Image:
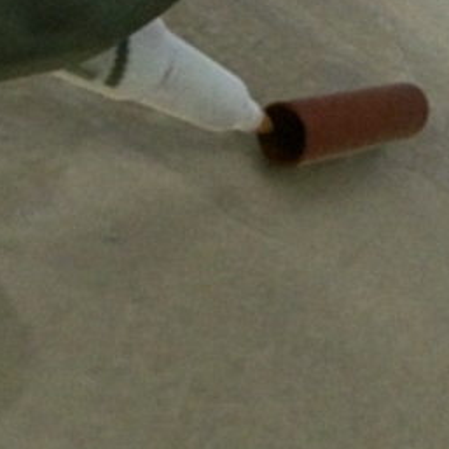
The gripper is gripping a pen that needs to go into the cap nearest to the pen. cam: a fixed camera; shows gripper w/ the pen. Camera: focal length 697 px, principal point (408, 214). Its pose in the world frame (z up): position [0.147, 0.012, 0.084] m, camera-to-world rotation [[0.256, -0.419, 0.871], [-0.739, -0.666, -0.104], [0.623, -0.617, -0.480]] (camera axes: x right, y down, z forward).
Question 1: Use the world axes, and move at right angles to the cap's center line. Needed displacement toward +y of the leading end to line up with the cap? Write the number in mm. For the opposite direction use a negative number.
-0.8
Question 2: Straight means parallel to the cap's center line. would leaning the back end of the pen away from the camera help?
yes
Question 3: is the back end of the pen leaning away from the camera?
no
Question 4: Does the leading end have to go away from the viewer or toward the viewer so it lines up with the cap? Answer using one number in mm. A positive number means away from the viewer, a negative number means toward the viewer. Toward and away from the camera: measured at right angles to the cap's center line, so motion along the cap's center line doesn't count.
0.9
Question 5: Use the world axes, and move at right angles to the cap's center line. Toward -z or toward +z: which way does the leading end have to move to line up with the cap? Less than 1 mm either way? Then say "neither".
-z
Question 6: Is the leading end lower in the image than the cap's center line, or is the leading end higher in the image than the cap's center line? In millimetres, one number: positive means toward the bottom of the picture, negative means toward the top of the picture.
-1.5
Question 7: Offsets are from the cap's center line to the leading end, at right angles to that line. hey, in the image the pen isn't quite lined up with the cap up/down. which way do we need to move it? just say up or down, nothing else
down
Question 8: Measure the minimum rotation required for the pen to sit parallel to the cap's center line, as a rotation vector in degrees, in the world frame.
[-7, -24, 3]
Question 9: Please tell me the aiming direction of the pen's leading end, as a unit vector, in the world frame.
[0.86, -0.31, -0.39]
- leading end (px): (269, 127)
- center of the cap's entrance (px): (282, 135)
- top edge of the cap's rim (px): (275, 106)
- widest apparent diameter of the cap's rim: 59 px
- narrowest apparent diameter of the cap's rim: 45 px
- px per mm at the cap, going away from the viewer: 4.9
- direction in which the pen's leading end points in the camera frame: [0.21, 0.09, 0.97]
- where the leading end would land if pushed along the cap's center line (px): (284, 124)
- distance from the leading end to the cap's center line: 1.8 mm
